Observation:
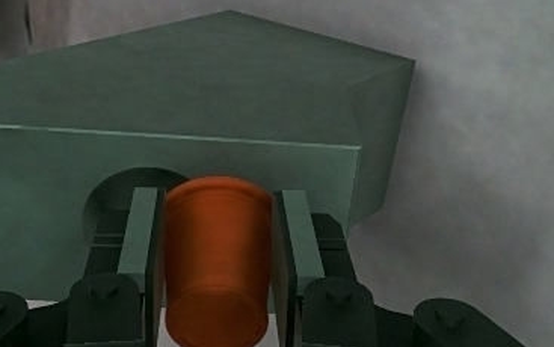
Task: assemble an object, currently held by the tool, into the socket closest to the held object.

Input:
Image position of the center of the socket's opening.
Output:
(149, 225)

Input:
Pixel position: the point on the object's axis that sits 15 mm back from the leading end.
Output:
(217, 274)

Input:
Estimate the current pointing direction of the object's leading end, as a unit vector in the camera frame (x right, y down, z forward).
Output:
[0.01, -0.54, 0.84]

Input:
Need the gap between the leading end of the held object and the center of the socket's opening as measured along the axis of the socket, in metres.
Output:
0.0070

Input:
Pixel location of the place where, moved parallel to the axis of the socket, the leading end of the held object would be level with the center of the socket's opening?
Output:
(218, 207)

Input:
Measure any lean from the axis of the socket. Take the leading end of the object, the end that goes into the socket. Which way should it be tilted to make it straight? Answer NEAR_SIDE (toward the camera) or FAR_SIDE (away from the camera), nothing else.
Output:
FAR_SIDE

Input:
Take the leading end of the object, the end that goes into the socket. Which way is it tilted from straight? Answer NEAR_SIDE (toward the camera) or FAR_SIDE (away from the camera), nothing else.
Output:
NEAR_SIDE

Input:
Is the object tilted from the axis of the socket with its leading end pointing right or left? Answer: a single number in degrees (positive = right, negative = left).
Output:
0

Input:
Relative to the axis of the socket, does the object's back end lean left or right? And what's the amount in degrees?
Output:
0°

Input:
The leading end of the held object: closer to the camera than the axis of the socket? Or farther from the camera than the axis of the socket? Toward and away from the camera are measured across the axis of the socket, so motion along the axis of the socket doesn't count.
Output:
closer

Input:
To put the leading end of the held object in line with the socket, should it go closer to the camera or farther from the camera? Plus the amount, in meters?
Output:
0.0062 m farther

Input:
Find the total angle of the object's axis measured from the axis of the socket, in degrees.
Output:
9
